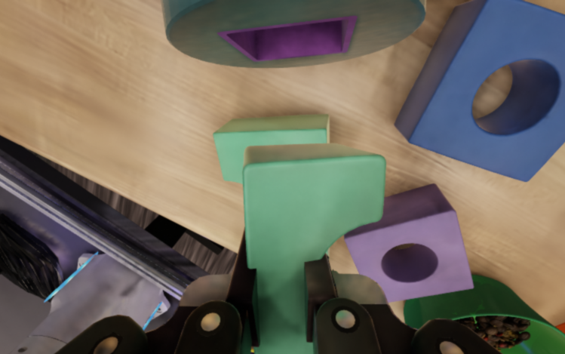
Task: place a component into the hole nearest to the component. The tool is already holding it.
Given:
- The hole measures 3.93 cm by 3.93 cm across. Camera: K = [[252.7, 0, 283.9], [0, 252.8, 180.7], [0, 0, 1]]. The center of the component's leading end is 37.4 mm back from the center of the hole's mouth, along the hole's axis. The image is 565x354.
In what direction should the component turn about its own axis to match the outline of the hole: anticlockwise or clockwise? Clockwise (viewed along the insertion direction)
Anticlockwise
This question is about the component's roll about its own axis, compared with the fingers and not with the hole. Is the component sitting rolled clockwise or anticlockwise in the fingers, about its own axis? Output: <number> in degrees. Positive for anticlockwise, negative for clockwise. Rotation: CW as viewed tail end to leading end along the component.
-8.7
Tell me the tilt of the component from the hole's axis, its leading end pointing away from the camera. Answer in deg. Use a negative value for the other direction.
0.4
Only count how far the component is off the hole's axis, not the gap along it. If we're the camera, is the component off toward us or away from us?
toward us
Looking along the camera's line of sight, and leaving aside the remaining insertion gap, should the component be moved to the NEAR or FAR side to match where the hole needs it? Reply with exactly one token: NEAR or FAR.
FAR
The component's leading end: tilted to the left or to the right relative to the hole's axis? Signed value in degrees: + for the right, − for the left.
1.3
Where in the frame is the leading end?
x=301, y=148
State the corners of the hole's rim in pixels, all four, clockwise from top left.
x=225, y=33, x=349, y=18, x=341, y=51, x=257, y=60
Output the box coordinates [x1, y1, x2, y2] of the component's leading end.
[240, 141, 387, 159]
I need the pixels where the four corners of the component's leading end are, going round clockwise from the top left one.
x=244, y=145, x=337, y=141, x=387, y=151, x=240, y=159
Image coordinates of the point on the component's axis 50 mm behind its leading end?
x=303, y=284
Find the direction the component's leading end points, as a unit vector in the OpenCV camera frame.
[-0.03, -0.97, -0.23]
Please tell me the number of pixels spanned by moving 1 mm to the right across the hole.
2.6
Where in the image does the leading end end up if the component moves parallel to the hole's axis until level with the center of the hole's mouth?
x=296, y=18
